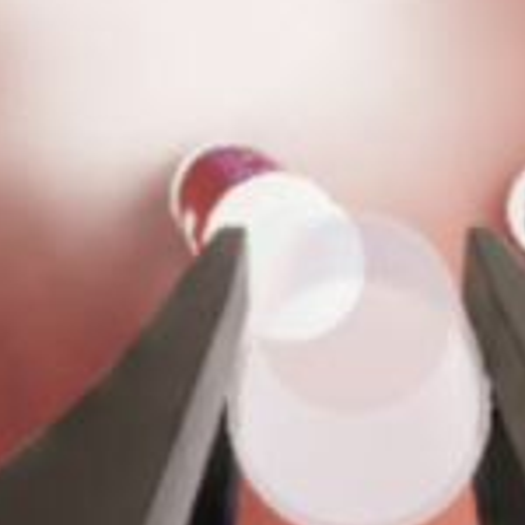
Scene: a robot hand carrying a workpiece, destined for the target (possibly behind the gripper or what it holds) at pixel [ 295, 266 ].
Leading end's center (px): (354, 317)
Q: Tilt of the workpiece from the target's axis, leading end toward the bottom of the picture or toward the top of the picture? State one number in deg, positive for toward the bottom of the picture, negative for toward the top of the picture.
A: -6
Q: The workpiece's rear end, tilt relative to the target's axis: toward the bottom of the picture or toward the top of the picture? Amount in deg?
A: 6° down
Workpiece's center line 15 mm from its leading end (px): (357, 368)
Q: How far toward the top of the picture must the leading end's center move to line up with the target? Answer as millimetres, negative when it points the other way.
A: -2.2
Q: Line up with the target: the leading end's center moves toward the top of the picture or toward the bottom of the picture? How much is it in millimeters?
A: 2.2 mm down
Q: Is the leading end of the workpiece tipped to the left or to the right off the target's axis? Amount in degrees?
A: 13° right
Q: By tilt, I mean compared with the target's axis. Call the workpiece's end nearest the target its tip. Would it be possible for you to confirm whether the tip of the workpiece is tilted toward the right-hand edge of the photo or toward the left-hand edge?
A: It is tilted toward the right-hand edge.
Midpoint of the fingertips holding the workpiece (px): (356, 269)
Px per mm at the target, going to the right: 6.3
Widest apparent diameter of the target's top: 150 px
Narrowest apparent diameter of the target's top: 137 px
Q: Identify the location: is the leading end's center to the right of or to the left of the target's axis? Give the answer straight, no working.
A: Left
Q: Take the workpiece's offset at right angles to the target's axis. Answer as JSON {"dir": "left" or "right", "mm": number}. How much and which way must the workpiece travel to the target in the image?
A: {"dir": "right", "mm": 1.0}
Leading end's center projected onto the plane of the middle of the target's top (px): (289, 252)
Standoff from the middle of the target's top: 41.1 mm
